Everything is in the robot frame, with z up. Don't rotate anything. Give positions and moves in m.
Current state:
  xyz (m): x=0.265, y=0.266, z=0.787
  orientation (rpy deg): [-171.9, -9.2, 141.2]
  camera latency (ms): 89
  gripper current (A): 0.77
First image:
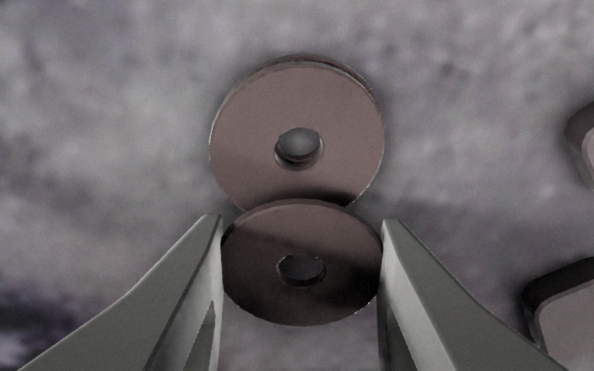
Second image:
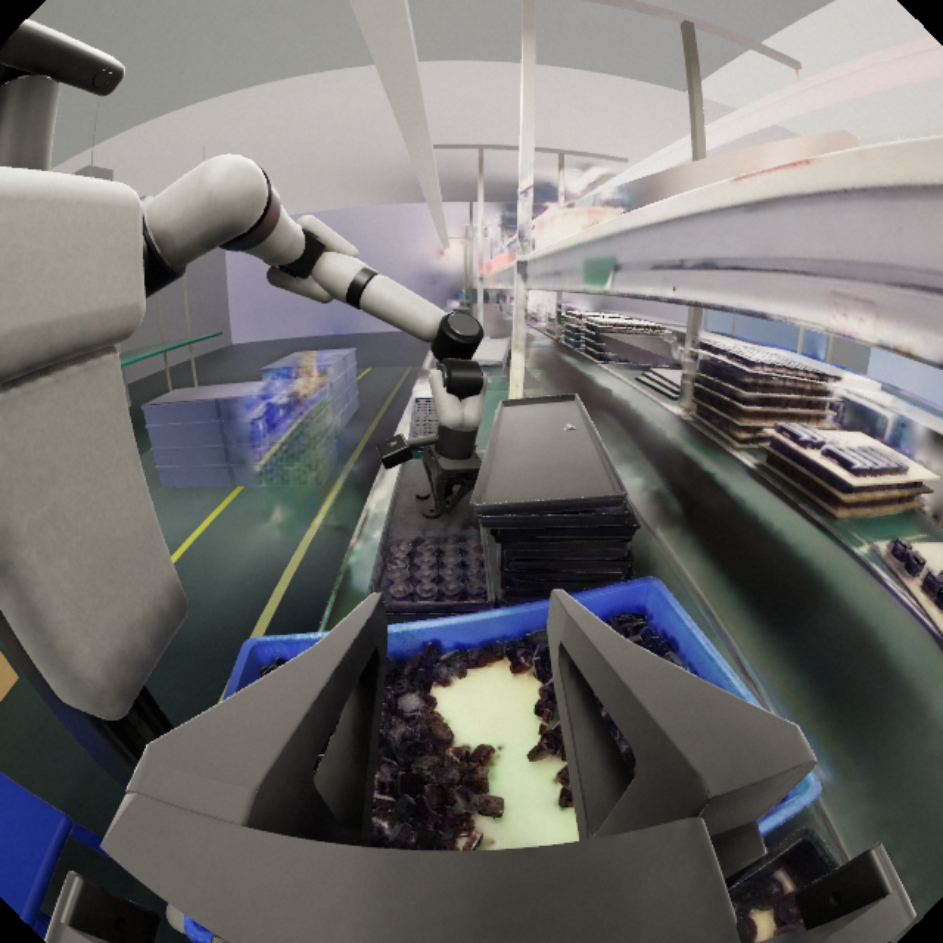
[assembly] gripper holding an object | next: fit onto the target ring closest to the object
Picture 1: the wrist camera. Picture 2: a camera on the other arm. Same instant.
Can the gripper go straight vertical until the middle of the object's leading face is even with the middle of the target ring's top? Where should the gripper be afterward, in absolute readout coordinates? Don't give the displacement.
x=0.265, y=0.266, z=0.782
